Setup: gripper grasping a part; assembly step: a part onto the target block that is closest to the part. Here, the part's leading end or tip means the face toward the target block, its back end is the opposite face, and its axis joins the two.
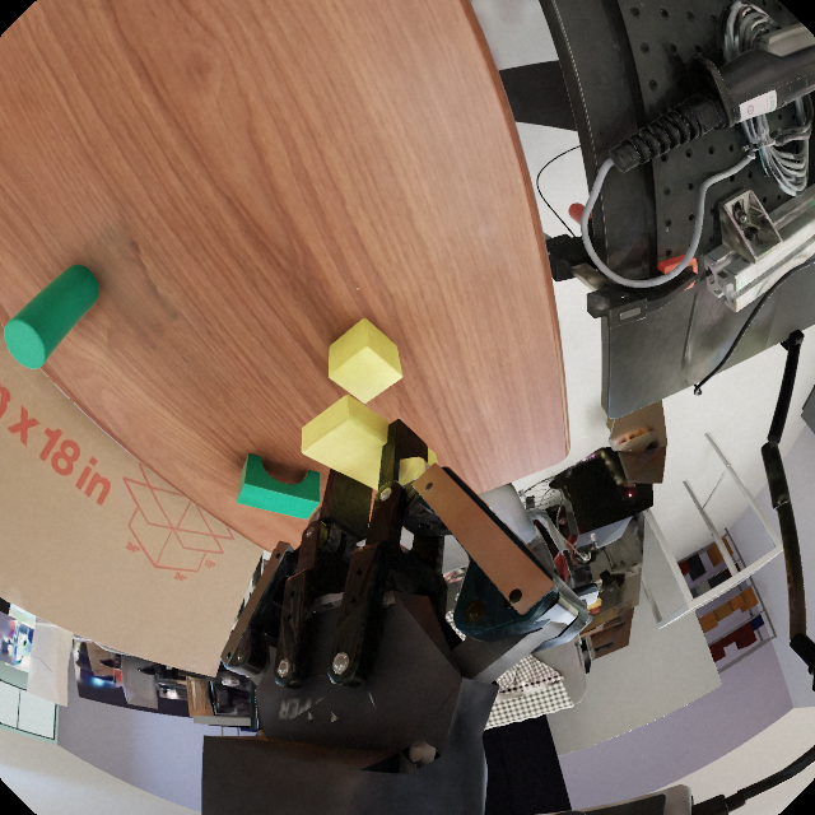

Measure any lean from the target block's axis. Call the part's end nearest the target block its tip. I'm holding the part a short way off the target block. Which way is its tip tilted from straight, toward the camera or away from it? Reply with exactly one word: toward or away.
toward
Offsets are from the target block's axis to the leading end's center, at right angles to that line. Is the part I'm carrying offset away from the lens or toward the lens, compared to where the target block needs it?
It's offset away from the lens.
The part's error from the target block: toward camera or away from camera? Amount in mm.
Away from camera, 2 mm.
